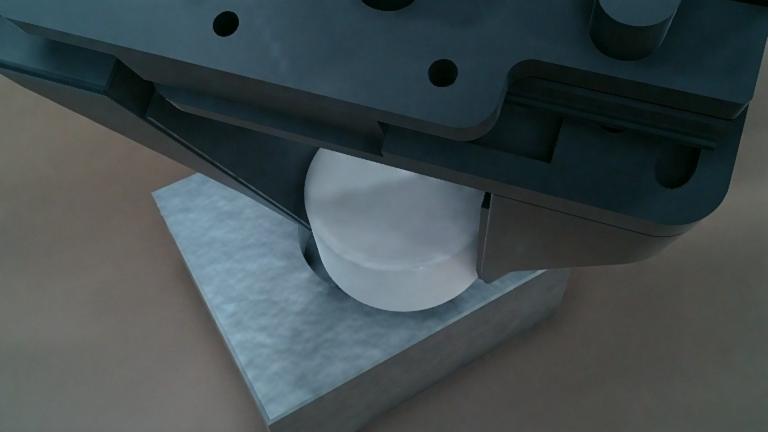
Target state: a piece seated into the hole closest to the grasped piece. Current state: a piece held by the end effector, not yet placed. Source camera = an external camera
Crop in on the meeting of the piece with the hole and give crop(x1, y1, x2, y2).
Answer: crop(200, 2, 630, 432)
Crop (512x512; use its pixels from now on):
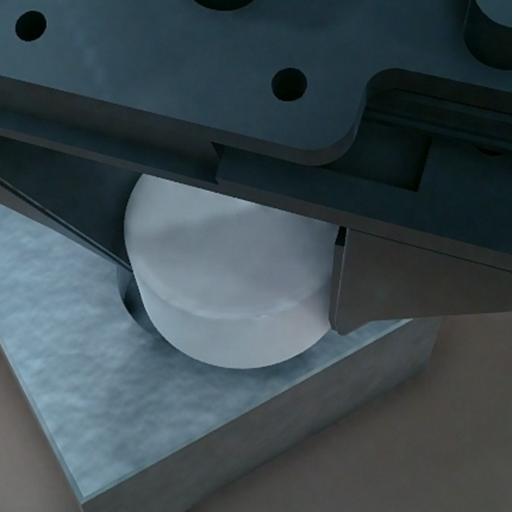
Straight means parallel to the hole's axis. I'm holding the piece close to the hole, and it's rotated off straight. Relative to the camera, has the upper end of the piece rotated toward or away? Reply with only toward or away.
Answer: toward
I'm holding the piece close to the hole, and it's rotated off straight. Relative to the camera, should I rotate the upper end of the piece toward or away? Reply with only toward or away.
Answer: away
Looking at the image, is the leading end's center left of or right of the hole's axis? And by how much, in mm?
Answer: right, 4.9 mm
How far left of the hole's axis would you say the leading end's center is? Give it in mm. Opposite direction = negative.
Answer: -4.9
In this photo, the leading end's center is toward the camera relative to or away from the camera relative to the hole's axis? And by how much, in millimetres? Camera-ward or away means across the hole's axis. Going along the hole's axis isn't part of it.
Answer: toward, 8.1 mm
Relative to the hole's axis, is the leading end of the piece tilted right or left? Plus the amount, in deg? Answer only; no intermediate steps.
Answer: right, 3 degrees
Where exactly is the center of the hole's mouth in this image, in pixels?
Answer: (218,265)
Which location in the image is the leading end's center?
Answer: (243,271)
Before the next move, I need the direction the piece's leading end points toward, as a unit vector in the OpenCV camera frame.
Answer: [0.08, 0.50, 0.86]
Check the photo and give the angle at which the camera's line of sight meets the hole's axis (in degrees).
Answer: 37 degrees
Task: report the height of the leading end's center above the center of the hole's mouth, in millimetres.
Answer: 8.6 mm
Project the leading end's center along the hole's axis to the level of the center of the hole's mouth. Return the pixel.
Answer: (244,298)
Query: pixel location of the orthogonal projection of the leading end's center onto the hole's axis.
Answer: (217,238)
